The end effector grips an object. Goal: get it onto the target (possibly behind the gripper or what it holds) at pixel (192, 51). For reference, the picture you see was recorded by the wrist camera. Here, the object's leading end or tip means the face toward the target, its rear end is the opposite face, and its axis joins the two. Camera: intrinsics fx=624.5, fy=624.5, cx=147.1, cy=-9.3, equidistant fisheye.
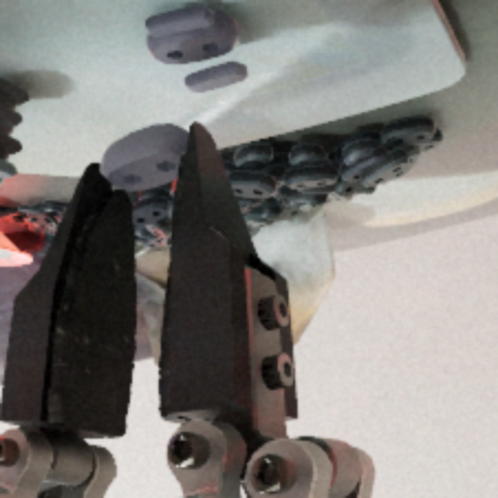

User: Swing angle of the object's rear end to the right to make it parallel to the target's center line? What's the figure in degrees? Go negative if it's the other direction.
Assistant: 0
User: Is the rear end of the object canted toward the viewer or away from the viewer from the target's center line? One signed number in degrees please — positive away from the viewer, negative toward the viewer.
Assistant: -14
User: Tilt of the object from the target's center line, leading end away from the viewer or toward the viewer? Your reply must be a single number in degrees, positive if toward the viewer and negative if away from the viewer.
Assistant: -14
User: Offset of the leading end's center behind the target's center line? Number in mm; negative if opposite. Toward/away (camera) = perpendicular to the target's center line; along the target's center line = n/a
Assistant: -1.5
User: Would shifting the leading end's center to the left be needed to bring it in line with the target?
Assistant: no
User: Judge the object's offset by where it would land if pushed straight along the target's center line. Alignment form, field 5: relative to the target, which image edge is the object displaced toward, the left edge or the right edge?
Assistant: Left edge
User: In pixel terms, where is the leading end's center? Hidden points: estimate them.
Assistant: (148, 144)
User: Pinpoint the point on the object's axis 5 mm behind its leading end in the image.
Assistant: (148, 164)
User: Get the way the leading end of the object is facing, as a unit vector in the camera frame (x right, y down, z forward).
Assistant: [0.00, -0.69, 0.72]
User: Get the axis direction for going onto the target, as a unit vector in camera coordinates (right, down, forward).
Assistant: [-0.01, -0.85, 0.53]
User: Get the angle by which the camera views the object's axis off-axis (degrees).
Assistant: 58
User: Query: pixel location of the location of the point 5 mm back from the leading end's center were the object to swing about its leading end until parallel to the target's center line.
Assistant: (149, 166)
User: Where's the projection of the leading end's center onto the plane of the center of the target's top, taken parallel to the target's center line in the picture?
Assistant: (147, 49)
